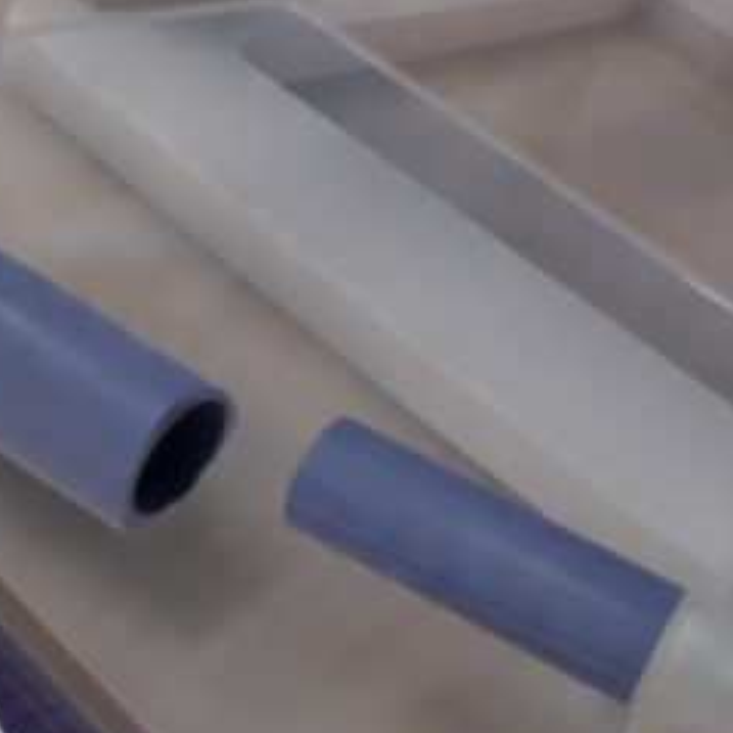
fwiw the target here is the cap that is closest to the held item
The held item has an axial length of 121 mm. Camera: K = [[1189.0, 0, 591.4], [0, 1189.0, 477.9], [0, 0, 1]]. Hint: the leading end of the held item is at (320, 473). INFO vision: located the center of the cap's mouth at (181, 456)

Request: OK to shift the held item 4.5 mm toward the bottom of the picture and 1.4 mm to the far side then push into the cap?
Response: Not yet. Swing the held item's tail end 5° toward the bottom of the picture and 4° to the far side, pivoting on its leading end. Then make that move, and guide it straight in.
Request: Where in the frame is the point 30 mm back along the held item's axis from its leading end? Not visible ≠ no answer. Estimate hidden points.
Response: (692, 667)
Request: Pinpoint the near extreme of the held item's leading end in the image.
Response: (302, 459)
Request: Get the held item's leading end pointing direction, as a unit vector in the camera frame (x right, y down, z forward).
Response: [-0.88, -0.44, 0.15]
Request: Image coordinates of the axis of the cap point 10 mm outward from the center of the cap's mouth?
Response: (292, 529)
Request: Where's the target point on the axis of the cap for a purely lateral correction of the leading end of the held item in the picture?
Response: (289, 527)
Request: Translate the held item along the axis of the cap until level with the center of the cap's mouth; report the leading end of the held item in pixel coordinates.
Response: (211, 402)
